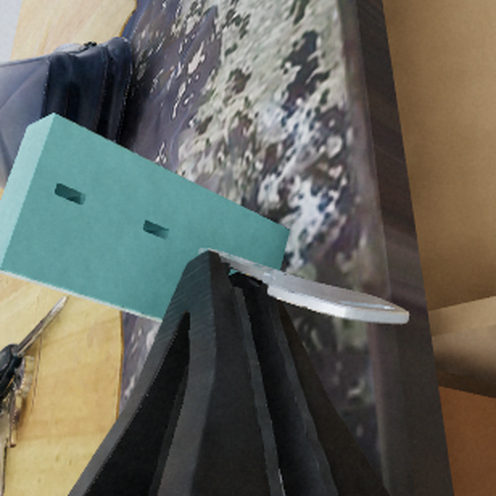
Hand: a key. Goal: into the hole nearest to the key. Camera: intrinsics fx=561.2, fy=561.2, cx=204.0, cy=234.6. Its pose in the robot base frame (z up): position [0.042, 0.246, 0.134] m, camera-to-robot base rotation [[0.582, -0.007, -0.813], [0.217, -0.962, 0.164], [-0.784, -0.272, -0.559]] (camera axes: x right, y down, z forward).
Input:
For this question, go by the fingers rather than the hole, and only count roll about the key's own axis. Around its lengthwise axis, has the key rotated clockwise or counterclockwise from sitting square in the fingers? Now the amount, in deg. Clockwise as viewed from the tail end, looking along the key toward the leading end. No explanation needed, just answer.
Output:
9.5° counterclockwise
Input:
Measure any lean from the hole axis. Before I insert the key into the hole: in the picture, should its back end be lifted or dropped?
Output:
Lifted
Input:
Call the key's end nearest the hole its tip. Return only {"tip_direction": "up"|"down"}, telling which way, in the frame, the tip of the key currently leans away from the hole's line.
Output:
{"tip_direction": "up"}
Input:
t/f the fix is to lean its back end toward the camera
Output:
false
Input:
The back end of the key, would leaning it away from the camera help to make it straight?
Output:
Yes
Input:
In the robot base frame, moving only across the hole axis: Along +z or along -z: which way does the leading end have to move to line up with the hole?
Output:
+z
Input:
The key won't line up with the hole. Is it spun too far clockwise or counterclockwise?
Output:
It's spun 12.3° too far counterclockwise.
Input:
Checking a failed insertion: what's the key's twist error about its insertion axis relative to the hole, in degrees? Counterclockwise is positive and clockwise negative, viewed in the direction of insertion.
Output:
12.3°
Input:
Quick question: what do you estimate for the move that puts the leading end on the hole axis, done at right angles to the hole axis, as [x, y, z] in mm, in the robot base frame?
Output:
[0.0, 5.6, 1.1]
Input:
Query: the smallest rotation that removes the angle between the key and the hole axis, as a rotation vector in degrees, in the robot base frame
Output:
[0, 4, 11]
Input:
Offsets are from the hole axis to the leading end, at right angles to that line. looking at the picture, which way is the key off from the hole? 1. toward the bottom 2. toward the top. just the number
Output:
1
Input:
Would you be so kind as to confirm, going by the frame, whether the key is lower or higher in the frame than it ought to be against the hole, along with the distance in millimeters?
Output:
Lower, 5.7 mm
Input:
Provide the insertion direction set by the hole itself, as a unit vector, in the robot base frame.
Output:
[-1.00, 0.00, 0.00]
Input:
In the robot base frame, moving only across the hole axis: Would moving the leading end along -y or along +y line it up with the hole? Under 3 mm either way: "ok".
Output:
+y
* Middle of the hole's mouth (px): [156, 229]
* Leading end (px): [202, 250]
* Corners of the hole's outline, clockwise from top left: [145, 219], [169, 229], [166, 240], [142, 230]
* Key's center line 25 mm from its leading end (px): [256, 270]
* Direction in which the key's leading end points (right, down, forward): [-0.48, -0.15, 0.86]
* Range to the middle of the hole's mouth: 16.7 cm
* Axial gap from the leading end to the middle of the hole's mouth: 0.0244 m
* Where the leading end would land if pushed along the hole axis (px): [154, 249]
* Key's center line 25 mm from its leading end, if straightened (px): [267, 252]
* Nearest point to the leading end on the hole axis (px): [203, 228]
